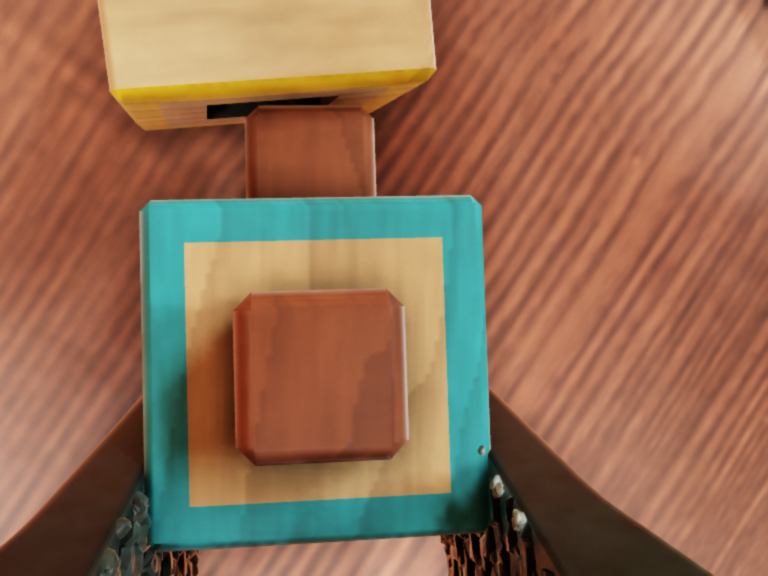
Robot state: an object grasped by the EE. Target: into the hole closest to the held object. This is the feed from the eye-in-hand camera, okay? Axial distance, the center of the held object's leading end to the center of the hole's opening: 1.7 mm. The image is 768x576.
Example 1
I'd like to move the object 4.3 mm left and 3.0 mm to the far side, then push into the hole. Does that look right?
No. Tilt the object's tail end 5 degrees right and 9 degrees to the far side, pivoting on its leading end. Roll it 6 degrees clockwise, as seen from its tail end. Then make that move, and push it straight in.
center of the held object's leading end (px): [308, 118]
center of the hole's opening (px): [269, 108]
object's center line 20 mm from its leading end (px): [314, 297]
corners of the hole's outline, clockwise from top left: [206, 105], [340, 95], [322, 111], [206, 119]
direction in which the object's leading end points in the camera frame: [-0.03, -1.00, 0.04]
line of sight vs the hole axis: 84 degrees
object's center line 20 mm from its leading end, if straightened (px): [327, 295]
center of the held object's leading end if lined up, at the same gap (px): [271, 123]
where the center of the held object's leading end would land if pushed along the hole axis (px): [307, 102]
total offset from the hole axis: 5.2 mm
